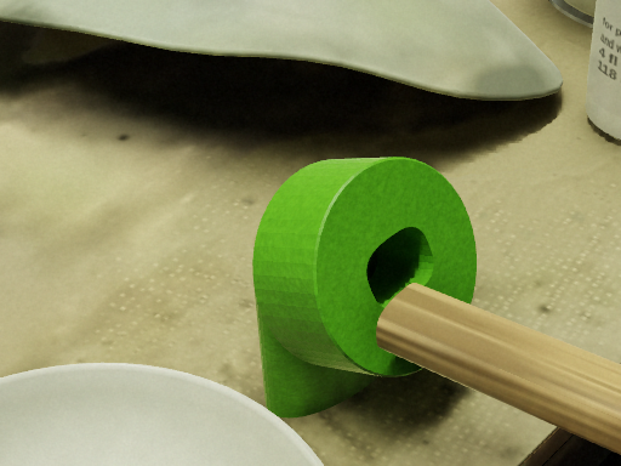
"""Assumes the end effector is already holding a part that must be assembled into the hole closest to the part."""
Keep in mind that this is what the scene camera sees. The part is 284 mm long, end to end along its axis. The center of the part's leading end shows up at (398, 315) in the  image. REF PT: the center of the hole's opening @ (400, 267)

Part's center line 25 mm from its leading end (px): (473, 346)
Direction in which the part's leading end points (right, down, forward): [-0.80, -0.32, 0.52]
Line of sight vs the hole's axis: 42 degrees
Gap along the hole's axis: 5.3 mm
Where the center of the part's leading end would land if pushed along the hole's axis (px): (385, 313)
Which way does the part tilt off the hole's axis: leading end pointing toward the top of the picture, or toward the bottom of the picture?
Up
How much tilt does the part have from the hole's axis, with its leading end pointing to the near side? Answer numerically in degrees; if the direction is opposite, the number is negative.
20
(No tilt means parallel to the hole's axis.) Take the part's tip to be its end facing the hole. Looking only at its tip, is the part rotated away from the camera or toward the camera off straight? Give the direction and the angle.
Toward the camera, 20°
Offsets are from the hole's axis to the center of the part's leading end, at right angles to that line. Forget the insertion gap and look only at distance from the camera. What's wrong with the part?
Too close to the camera.
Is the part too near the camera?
Yes
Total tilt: 25 degrees
